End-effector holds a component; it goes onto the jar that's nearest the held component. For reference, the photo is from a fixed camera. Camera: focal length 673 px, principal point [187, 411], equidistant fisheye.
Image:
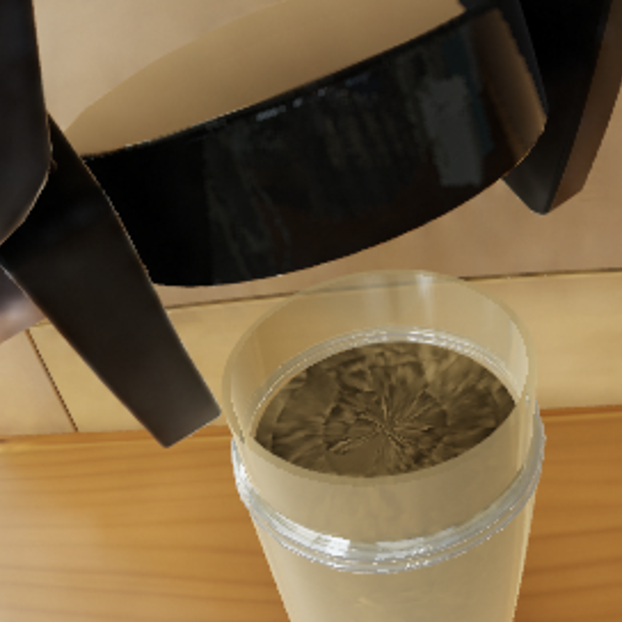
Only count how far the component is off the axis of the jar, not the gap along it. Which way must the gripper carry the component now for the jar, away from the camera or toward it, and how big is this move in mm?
Away from the camera, 2.1 mm.

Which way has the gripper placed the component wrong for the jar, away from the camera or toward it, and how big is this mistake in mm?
Toward the camera, 2.1 mm.

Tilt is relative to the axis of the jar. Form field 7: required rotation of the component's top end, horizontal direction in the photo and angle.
Right, 9.2°

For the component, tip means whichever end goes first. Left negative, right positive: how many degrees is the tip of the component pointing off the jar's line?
9.2°

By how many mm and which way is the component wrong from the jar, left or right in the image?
2.1 mm left

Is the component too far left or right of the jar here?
left

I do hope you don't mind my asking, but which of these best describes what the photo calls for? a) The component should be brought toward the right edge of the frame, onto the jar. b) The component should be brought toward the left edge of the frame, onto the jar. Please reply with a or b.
a

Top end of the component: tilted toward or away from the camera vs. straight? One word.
away
